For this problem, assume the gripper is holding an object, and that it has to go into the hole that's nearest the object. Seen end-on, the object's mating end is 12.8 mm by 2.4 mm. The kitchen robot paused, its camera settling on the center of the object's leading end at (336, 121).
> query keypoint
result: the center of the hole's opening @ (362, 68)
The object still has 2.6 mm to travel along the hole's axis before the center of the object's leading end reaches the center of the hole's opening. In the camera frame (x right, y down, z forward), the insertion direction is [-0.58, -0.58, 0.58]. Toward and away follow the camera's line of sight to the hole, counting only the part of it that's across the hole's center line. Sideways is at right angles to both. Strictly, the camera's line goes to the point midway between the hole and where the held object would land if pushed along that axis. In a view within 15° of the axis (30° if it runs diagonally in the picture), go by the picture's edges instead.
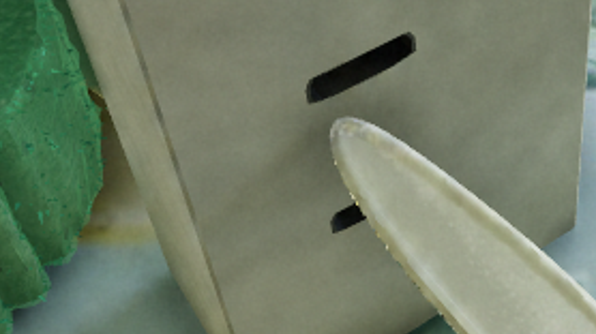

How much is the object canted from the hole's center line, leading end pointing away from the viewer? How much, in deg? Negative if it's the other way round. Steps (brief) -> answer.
If it were straight, the object would be seen about 53° from end-on
It's seen about 66° from end-on
Its rear end leans 66 - 53 = 13° away from the viewer, so its leading end points toward the viewer
So: -13
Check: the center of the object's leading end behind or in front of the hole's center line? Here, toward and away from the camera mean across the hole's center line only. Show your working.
Leading end at (336, 121), hole at (362, 68)
Gap along the axis ≈ 2.6 mm
Pushed straight in, it lands at (326, 108)
Its miss has a component of 8.8 px away from the viewer
Scale that way ≈ 4.81 px/mm
Offset = 8.8 / 4.81 = 1.8 mm
So: Behind
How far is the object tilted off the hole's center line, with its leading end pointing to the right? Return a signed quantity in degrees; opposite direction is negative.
-4
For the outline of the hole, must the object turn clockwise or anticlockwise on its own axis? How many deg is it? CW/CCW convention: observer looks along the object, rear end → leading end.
8° clockwise
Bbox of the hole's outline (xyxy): [310, 34, 411, 100]
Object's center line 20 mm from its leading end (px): (438, 231)
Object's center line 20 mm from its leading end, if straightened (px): (420, 226)
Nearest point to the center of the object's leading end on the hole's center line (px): (372, 80)
